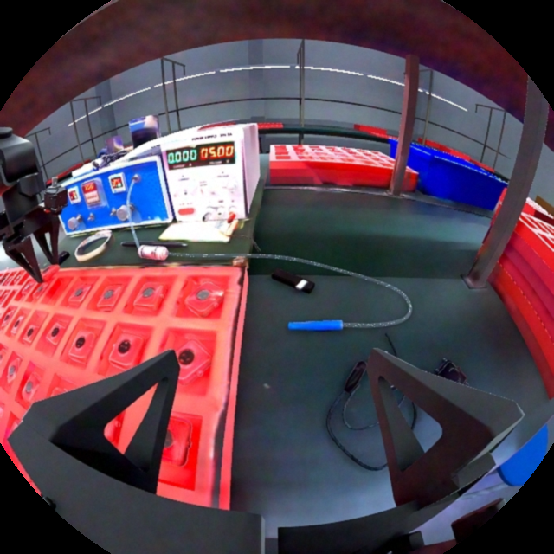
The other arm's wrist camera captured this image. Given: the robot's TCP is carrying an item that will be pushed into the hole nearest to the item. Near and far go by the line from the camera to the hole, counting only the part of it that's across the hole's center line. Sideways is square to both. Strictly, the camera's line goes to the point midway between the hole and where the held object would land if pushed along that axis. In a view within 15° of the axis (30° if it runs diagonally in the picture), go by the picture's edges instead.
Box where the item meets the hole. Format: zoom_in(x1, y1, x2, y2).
zoom_in(10, 240, 110, 340)
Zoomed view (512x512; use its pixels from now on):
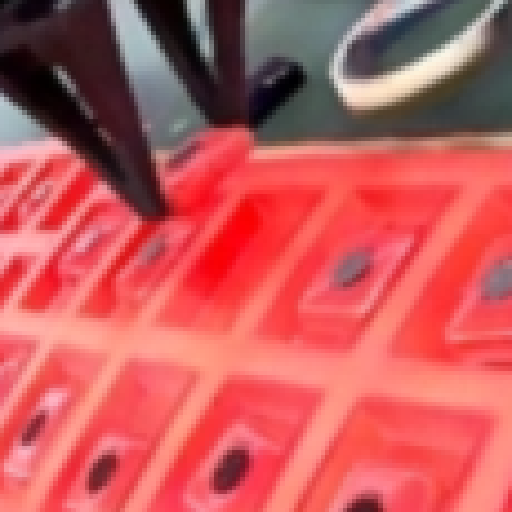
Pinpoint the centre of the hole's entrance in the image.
(232, 258)
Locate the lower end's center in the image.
(197, 184)
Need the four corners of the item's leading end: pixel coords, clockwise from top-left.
(133, 226), (208, 153), (263, 144), (185, 220)
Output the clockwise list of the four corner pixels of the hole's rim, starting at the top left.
(247, 193), (318, 192), (218, 334), (152, 324)
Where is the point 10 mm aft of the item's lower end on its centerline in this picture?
(184, 157)
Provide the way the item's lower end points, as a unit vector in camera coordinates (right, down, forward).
[0.03, 0.83, 0.55]
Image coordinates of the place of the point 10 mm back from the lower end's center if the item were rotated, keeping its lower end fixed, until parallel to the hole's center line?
(181, 160)
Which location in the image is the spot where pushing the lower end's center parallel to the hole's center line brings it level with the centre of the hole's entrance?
(244, 253)
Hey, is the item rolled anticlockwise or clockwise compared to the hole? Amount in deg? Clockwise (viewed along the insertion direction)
anticlockwise, 5°
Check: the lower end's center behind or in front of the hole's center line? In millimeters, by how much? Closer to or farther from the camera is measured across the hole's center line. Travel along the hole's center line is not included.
Hard to tell from this view: somewhere between 11.0 mm in front and 5.0 mm behind. A closer look or another angle would help.
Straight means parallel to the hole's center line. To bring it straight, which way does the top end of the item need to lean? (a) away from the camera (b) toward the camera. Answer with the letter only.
b
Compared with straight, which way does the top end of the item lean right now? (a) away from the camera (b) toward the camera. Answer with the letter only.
a
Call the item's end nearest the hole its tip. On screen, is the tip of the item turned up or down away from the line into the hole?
down
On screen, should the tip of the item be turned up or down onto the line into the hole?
up
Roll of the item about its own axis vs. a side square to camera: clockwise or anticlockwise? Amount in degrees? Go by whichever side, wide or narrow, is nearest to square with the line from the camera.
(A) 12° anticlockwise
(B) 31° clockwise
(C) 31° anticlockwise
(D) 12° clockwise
C
